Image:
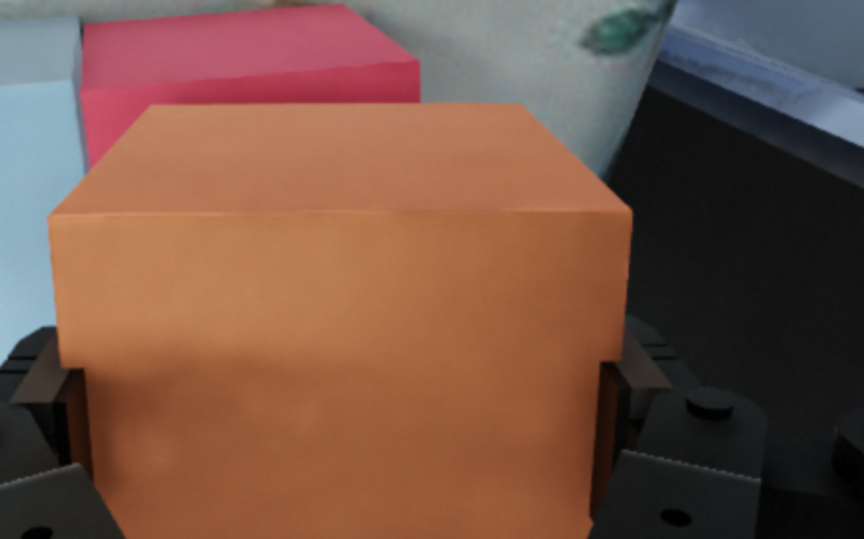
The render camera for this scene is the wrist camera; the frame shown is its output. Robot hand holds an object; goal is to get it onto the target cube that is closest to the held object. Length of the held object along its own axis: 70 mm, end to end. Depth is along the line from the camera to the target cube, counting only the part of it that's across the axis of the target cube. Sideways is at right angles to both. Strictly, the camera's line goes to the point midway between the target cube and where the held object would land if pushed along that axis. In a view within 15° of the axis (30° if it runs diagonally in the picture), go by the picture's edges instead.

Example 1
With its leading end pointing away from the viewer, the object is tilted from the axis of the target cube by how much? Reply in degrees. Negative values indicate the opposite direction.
+10
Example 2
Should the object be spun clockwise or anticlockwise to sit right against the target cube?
anticlockwise
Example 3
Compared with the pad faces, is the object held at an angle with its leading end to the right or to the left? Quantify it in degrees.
1° right
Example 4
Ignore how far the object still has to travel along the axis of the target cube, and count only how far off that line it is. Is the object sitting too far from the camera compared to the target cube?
Yes
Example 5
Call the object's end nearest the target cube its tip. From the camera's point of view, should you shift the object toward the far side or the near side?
The near side
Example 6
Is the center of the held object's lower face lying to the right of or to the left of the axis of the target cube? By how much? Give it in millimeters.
9 mm right
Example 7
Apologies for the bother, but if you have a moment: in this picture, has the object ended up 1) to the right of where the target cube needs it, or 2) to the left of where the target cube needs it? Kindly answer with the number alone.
1
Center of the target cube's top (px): (267, 231)
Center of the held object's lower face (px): (337, 277)
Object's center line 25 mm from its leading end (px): (338, 329)
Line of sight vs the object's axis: 21°
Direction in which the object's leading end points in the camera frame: [-0.03, -0.28, 0.96]
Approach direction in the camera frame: [-0.24, -0.35, 0.90]
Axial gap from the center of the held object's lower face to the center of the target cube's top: 25 mm
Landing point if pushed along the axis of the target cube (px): (312, 230)
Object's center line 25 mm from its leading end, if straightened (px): (369, 338)
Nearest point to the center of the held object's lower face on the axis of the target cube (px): (287, 280)
